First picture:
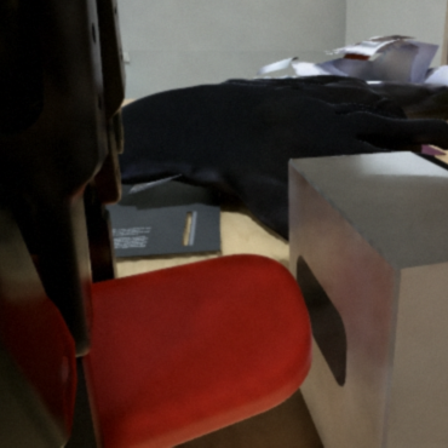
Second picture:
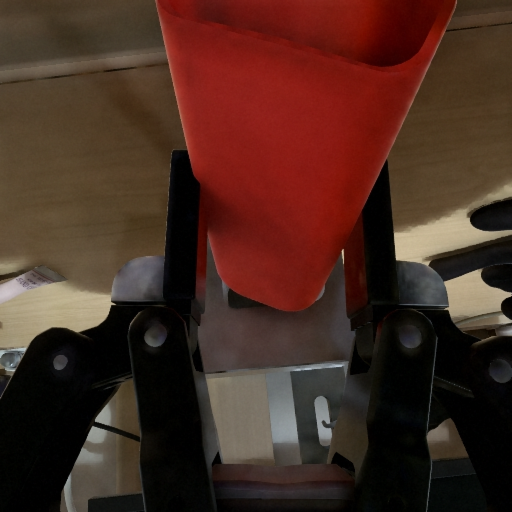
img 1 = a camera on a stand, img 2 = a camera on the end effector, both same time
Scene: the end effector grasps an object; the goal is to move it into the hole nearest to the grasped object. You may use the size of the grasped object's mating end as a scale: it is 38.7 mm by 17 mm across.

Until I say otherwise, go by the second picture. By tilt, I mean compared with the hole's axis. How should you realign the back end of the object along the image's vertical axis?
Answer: Tilt it down
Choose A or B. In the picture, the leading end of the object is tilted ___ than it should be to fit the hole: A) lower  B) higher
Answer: A
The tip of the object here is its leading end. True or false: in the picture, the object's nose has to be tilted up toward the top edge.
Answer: True
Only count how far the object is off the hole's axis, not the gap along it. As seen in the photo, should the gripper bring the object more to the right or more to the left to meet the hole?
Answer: It should bring it more to the right.
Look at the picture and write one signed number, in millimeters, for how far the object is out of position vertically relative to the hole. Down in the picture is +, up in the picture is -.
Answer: +3 mm
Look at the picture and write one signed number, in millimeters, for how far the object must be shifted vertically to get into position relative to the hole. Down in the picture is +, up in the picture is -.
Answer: -3 mm
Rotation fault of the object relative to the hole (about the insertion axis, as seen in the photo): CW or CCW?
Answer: CW
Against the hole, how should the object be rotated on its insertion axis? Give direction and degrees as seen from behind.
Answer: Anticlockwise 26.7°
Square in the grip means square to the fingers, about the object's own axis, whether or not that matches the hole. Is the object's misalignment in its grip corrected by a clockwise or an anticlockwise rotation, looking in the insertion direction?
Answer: Anticlockwise
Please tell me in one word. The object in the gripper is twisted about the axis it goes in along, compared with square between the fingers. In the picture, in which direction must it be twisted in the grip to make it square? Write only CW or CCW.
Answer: CCW
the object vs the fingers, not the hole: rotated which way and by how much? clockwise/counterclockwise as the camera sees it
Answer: clockwise, 21.2°
